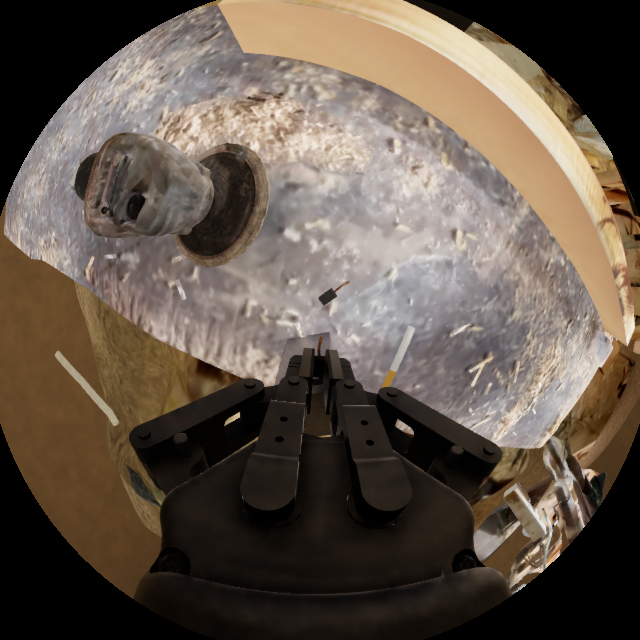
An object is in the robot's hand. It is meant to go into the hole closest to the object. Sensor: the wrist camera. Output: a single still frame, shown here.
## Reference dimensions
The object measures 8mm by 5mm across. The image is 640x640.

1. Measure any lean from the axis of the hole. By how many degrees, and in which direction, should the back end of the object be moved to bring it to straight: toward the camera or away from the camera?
5°, away from the camera
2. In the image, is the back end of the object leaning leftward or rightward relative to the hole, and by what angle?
Rightward, 15°
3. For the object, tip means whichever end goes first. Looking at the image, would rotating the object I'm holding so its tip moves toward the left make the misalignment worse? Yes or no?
Yes
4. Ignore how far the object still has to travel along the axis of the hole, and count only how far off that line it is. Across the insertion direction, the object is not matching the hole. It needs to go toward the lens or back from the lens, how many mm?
Toward the lens, 3 mm.
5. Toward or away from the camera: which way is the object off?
Away from the camera
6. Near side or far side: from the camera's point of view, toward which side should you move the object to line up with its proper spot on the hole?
Near side
